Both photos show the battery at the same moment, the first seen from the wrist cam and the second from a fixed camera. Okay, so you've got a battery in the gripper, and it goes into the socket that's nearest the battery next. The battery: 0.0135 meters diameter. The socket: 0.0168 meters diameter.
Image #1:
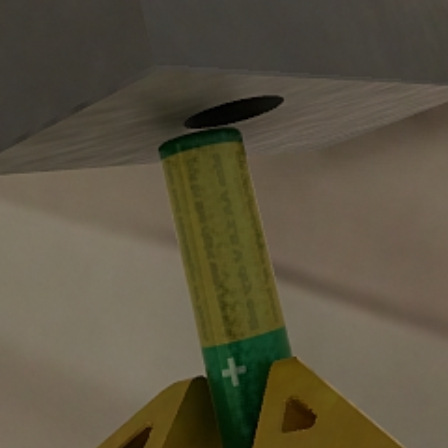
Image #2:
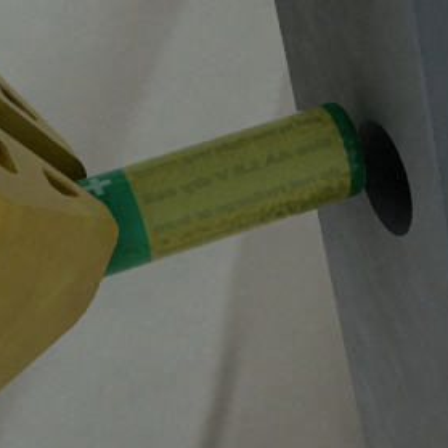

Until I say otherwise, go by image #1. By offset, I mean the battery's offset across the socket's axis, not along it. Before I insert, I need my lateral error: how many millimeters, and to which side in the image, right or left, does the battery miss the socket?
6.5 mm, left
